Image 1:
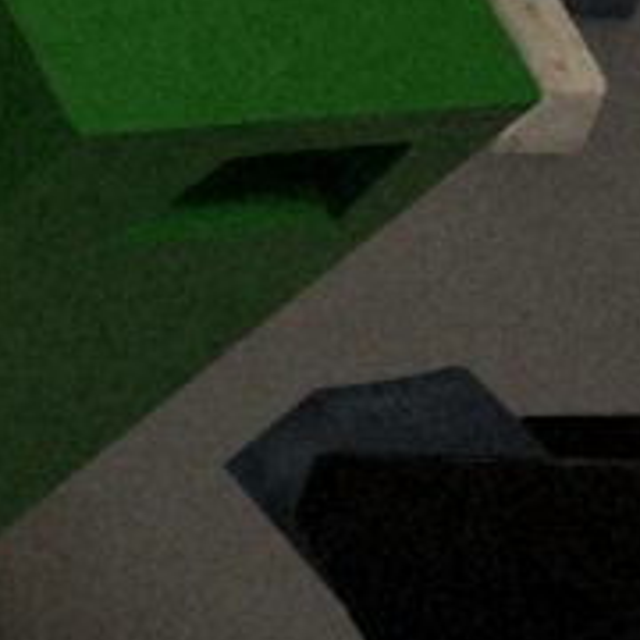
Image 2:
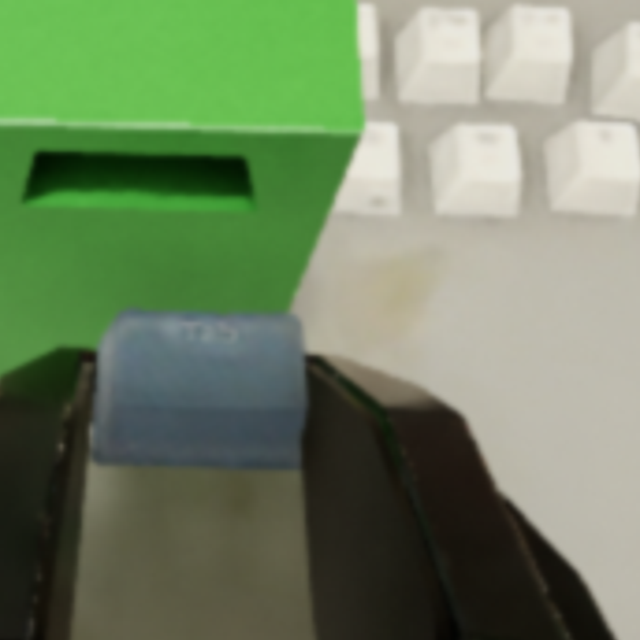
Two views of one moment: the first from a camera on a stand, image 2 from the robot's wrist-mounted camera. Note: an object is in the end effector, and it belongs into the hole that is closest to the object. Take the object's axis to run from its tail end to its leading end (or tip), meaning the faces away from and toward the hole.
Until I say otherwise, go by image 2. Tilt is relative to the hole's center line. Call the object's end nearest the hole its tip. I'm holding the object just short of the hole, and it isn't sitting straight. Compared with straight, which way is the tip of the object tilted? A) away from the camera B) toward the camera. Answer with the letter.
A

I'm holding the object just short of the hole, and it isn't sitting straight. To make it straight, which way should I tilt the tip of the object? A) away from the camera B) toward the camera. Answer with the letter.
B

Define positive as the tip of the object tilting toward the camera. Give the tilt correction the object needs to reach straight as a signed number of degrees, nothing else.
12

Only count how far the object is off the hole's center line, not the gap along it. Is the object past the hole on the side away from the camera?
Yes

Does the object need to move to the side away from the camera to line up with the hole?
No

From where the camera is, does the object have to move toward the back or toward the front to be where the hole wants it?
front

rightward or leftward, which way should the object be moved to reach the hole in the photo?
leftward
